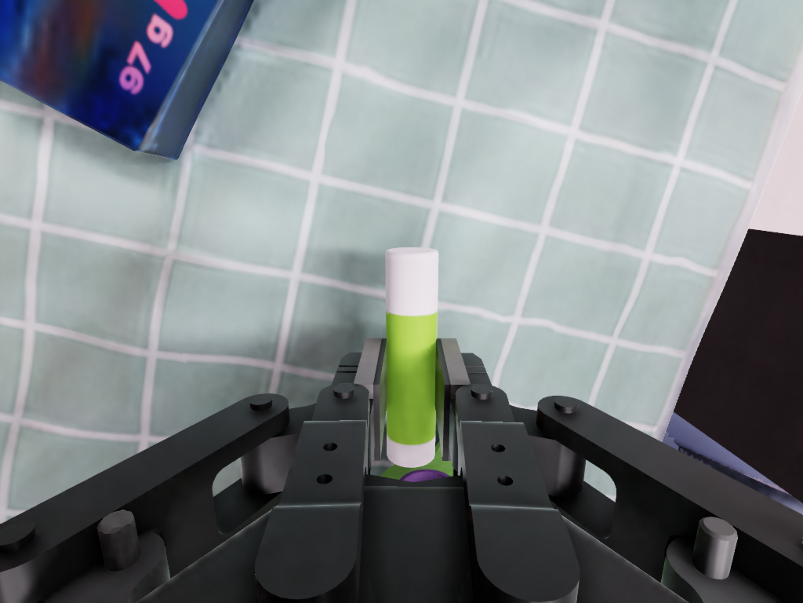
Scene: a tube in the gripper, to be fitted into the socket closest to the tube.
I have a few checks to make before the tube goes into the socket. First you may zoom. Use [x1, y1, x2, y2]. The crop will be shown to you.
[320, 320, 580, 580]
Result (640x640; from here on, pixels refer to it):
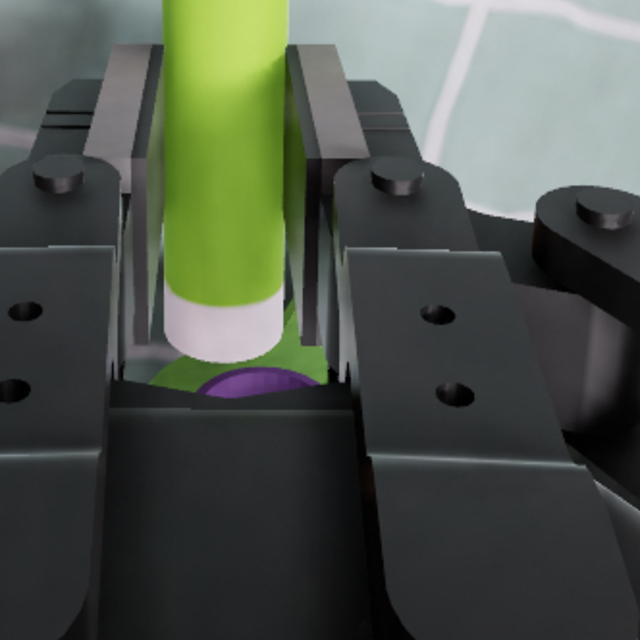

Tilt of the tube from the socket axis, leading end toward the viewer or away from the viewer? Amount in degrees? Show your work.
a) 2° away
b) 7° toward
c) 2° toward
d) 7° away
If it were straight, the tube would be seen about 58° from end-on
It's seen about 60° from end-on
Its tail end leans 60 - 58 = 2° away from the viewer, so its leading end points toward the viewer
Answer: c

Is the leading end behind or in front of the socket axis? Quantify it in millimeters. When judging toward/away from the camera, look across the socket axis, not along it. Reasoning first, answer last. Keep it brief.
Leading end at (223, 332), socket at (264, 411)
Gap along the axis ≈ 7.3 mm
Pushed straight in, it lands at (223, 379)
Its miss has a component of 31.0 px away from the viewer
Scale that way ≈ 4.49 px/mm
Offset = 31.0 / 4.49 = 6.9 mm
Answer: 6.9 mm behind

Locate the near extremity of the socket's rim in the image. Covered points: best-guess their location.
(265, 454)

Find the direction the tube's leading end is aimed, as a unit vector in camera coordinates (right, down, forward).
[0.00, 0.97, 0.22]

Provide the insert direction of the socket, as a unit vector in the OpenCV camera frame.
[0.00, 0.97, 0.26]

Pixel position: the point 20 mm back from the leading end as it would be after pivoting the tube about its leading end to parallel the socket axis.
(224, 199)

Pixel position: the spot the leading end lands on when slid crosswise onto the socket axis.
(265, 363)

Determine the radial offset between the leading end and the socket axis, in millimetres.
9.0
